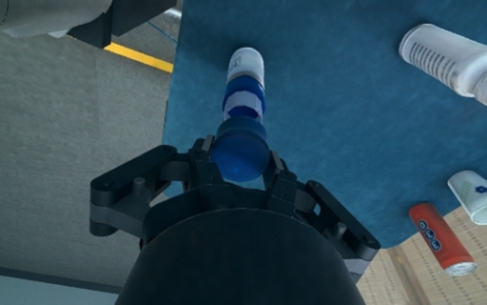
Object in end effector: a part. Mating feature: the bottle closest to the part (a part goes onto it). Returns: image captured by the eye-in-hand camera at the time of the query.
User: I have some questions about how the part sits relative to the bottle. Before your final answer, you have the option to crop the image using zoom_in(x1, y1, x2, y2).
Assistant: zoom_in(180, 100, 300, 220)
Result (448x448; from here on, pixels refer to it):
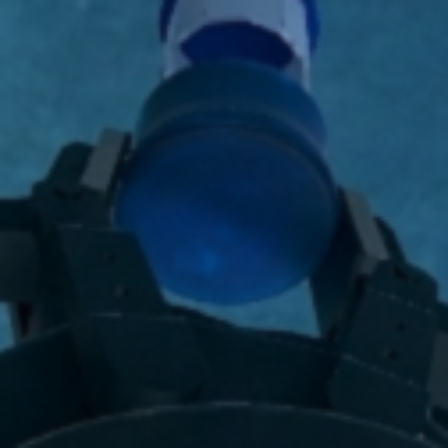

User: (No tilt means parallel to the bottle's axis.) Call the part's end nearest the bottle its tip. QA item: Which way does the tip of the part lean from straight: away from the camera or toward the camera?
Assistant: The tip leans 6.5° away from the camera.

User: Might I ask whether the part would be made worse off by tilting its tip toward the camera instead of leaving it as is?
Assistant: No

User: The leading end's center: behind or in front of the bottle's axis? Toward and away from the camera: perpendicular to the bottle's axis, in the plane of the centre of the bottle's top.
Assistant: Behind

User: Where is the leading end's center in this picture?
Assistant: [230, 146]

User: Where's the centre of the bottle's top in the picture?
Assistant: [235, 83]

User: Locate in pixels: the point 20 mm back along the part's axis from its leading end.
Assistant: [227, 190]

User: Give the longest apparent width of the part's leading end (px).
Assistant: 193

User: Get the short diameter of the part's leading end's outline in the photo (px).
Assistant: 167

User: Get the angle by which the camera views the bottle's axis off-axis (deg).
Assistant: 32.0

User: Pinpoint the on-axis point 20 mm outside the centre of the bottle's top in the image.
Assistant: [232, 126]

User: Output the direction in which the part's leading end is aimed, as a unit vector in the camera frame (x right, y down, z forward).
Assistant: [0.03, -0.54, 0.84]

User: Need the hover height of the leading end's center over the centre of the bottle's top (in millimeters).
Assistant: 23.7

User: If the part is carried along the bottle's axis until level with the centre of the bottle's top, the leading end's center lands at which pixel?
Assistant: [234, 93]
